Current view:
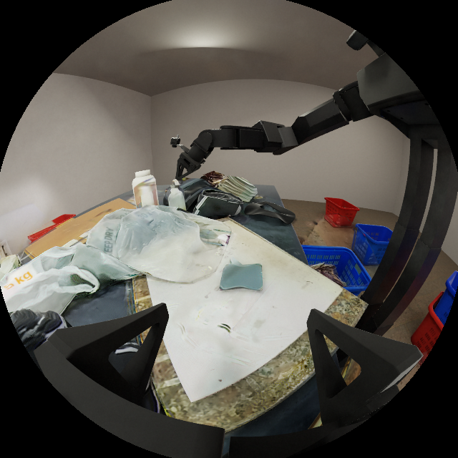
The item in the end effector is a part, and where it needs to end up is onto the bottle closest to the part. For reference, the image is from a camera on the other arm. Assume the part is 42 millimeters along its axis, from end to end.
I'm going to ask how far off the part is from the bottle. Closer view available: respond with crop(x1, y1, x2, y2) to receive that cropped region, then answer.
crop(130, 130, 230, 230)
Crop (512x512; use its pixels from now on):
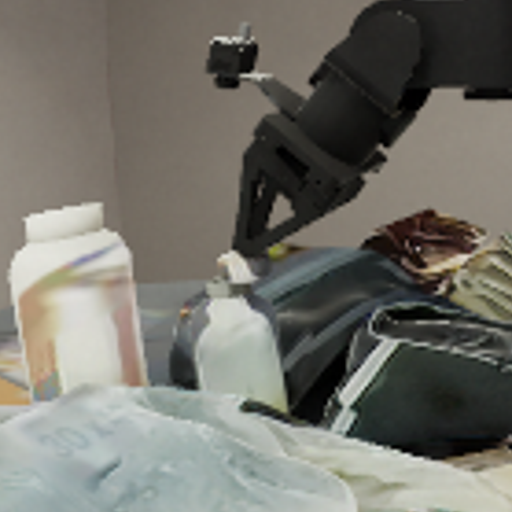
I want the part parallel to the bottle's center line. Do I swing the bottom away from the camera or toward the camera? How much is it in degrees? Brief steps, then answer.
If it were straight, the part would be seen about 81° from end-on
It's seen about 71° from end-on
Its top leans 81 - 71 = 10° toward the camera, so its bottom points away from the camera
Answer: Toward, 10°
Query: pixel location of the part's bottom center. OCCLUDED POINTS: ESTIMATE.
[245, 274]
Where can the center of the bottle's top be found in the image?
[228, 279]
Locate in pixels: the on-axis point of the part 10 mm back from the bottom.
[244, 261]
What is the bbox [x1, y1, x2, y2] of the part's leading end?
[220, 265, 271, 283]
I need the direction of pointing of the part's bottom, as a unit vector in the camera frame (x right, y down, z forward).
[-0.03, 0.81, 0.59]
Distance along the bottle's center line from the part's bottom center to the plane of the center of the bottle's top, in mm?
Can't tell exactly at this size: roughly 0 to 51 mm. A closer look would settle it.
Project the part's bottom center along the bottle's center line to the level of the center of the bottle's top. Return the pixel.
[246, 281]
